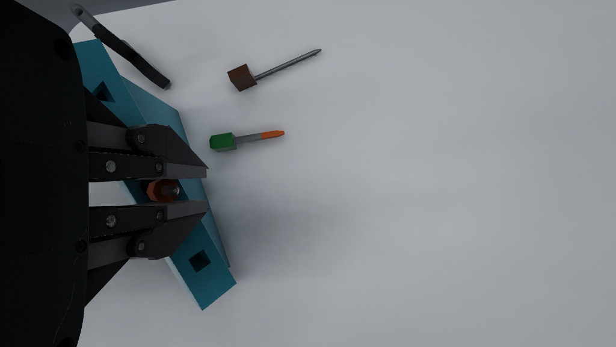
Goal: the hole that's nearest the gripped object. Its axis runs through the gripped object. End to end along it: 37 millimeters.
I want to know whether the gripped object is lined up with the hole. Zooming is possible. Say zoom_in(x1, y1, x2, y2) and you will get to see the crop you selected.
zoom_in(110, 150, 210, 250)
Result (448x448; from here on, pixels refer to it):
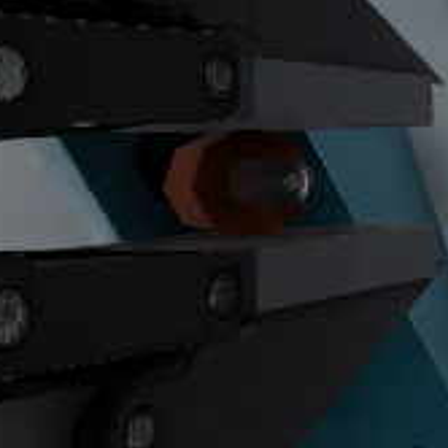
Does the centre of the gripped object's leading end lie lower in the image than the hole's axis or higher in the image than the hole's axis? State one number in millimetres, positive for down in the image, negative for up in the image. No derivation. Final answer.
4
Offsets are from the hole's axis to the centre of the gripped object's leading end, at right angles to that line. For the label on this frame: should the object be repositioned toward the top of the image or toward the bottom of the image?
Top
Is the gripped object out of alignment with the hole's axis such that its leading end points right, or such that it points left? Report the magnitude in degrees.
0 degrees
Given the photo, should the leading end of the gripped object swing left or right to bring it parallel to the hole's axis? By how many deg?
0 degrees
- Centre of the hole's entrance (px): (200, 151)
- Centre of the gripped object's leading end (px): (220, 182)
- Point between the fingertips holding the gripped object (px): (325, 179)
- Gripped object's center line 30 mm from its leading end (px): (278, 182)
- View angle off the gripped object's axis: 11 degrees
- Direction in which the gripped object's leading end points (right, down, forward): [-0.61, 0.05, 0.79]
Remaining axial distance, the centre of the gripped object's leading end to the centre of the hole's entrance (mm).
Hard to tell from nearly end-on: probably 0 to 16 mm. A look from the side would help.
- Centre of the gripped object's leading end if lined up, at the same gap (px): (202, 151)
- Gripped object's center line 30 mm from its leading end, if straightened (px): (276, 182)
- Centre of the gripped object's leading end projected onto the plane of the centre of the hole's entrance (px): (218, 182)
